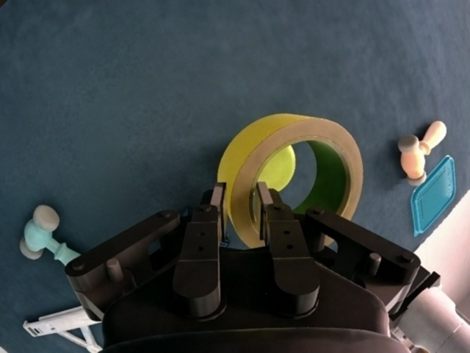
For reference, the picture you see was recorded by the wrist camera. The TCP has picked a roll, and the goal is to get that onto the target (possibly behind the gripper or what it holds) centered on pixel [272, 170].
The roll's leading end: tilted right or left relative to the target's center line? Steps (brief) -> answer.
Leading end at x=278, y=174
30 mm back along its center line: x=294, y=186
If it were straight, that would be at x=292, y=185
The difference has a component of 1.7 px right
At about 1.24 px/mm, that's 1.7 / 1.24 = 1.4 mm
Its back end leans asin(1.4 / 30) = 3° that way, so its leading end points left
=> Left

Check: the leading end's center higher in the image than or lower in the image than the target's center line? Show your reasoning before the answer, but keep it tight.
Leading end at x=278, y=174, target at x=272, y=170
Gap along the axis ≈ 3.5 mm
Pushed straight on, it lands at x=277, y=173
Its miss has a component of 3.7 px down in the image
Scale that way ≈ 1.13 px/mm
Offset = 3.7 / 1.13 = 3.3 mm
=> Lower

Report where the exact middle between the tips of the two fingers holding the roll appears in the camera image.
x=241, y=200

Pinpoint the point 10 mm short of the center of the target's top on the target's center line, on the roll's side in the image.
x=276, y=173

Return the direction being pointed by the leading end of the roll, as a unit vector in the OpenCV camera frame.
[-0.22, -0.29, 0.93]

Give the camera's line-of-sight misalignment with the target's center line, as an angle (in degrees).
24 degrees

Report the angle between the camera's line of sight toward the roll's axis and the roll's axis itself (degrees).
29 degrees

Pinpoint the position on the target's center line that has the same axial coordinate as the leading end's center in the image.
x=274, y=171
